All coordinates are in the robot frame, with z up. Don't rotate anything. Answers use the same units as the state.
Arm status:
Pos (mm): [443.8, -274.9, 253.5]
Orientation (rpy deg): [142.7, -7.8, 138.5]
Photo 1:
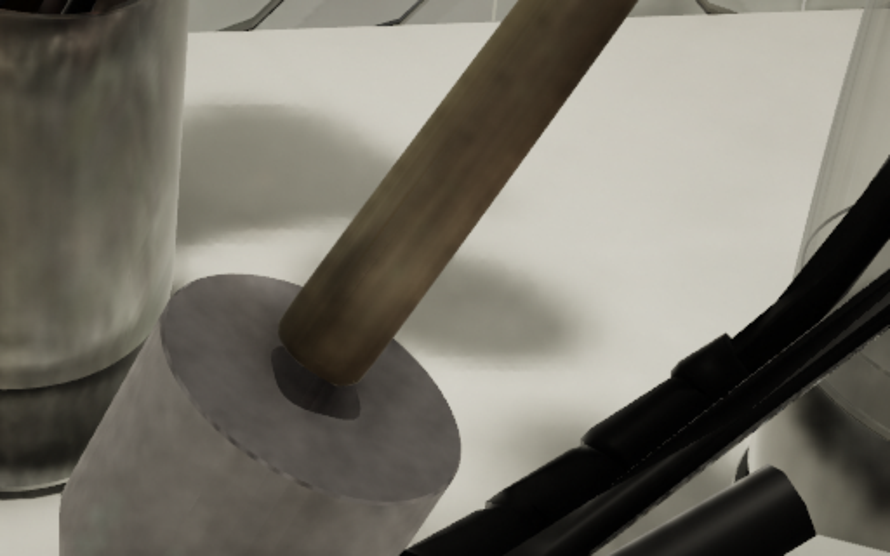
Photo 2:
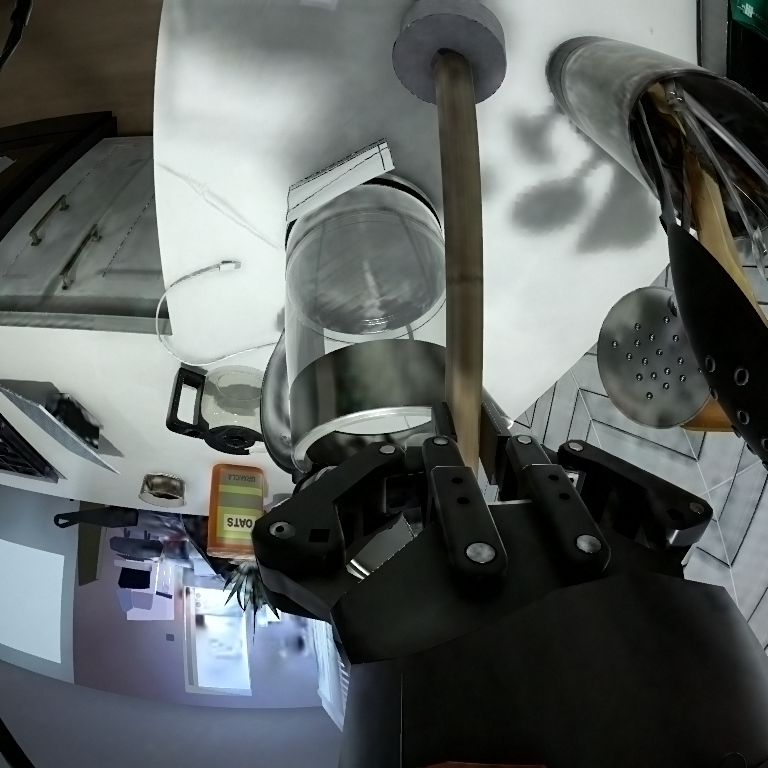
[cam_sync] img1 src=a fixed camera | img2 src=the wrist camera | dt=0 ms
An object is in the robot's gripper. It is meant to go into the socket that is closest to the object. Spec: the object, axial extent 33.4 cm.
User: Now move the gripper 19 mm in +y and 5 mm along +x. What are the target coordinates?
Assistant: [448.8, -255.9, 253.5]

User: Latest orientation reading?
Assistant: [142.7, -7.8, 138.5]
